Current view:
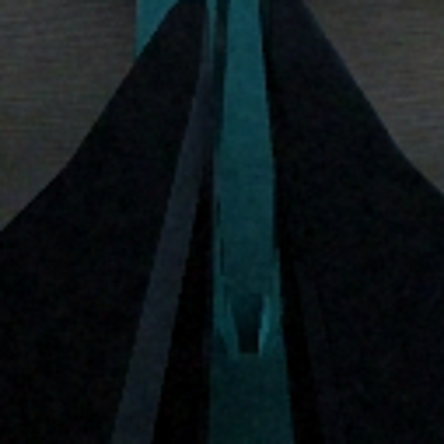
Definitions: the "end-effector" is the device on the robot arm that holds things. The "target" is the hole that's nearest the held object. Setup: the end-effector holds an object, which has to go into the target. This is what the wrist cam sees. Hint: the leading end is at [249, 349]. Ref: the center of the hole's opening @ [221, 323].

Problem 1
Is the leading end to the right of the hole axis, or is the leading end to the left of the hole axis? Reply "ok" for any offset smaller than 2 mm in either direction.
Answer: right
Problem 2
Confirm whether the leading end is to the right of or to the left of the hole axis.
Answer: right
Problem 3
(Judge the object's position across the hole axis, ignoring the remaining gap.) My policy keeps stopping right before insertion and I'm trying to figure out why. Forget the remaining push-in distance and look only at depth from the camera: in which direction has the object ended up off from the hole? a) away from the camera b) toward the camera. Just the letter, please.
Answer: b
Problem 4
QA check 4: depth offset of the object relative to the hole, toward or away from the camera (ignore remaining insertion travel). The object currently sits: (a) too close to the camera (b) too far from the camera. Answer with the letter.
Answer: a
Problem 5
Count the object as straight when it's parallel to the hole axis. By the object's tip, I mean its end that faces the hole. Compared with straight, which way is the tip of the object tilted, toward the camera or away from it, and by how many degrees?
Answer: Away from the camera, 7°
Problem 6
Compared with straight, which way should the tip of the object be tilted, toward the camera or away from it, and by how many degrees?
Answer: Toward the camera, 7°
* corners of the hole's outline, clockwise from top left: [179, 296], [261, 292], [266, 351], [178, 356]
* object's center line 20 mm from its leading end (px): [246, 218]
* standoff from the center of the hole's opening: 7.5 mm
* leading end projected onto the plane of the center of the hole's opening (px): [249, 400]
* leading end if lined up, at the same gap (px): [220, 274]
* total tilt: 7 degrees
